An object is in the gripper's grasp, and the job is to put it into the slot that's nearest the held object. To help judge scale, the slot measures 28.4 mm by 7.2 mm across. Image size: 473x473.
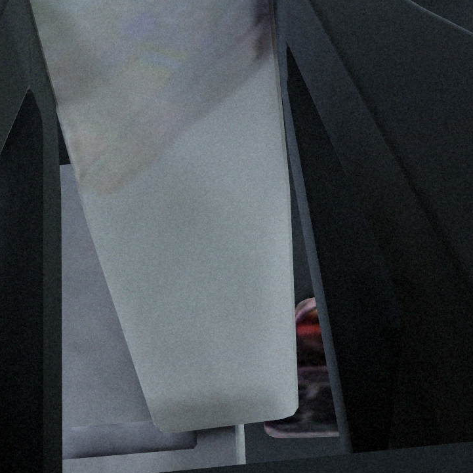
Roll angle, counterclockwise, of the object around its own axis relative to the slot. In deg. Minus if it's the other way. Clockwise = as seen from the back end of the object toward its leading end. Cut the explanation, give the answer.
2
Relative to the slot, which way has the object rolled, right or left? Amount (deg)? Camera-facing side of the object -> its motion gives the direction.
right, 2 degrees
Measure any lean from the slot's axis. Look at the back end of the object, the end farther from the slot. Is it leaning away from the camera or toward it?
Toward it
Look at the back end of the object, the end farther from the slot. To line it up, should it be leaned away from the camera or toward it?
Away
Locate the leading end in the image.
(224, 419)
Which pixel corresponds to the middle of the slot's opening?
(115, 439)
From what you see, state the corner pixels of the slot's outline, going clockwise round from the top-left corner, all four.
(37, 430), (197, 416), (197, 448), (32, 462)
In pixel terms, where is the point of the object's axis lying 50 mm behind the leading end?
(191, 217)
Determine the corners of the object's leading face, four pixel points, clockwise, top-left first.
(159, 416), (287, 403), (289, 422), (159, 435)
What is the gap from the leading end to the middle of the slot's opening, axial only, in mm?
1.4 mm
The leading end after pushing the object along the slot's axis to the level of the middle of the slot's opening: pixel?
(224, 424)
